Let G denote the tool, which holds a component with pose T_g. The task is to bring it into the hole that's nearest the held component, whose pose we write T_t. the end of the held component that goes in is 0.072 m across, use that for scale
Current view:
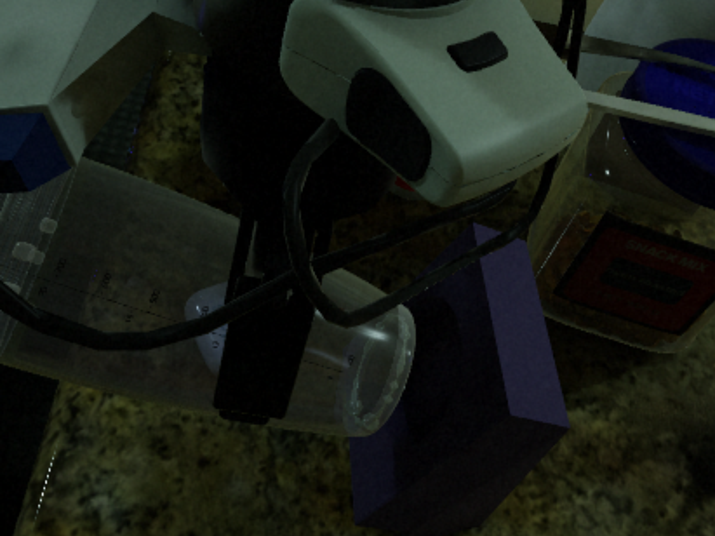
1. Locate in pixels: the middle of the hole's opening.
[417, 369]

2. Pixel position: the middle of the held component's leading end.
[386, 372]

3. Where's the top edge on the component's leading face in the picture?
[406, 311]

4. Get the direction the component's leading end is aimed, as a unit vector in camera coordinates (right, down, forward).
[0.86, 0.35, 0.37]

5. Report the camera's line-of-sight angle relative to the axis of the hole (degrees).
58

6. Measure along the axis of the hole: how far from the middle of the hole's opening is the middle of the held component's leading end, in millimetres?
9.6 mm

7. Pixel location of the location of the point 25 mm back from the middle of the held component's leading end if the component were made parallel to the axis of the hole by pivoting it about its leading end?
[342, 362]

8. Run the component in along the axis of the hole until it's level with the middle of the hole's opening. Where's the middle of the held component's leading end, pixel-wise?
[402, 376]

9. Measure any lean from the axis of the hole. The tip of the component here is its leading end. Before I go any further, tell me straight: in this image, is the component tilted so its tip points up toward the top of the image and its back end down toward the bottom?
No

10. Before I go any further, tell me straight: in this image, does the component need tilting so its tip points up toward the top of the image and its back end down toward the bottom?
Yes

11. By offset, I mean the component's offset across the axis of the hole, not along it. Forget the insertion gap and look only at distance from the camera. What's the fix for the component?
Move it toward the camera.

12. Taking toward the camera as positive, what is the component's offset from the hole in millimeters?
-11.7 mm

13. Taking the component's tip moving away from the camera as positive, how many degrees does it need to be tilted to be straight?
9°

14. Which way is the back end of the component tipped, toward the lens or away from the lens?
Away from the lens
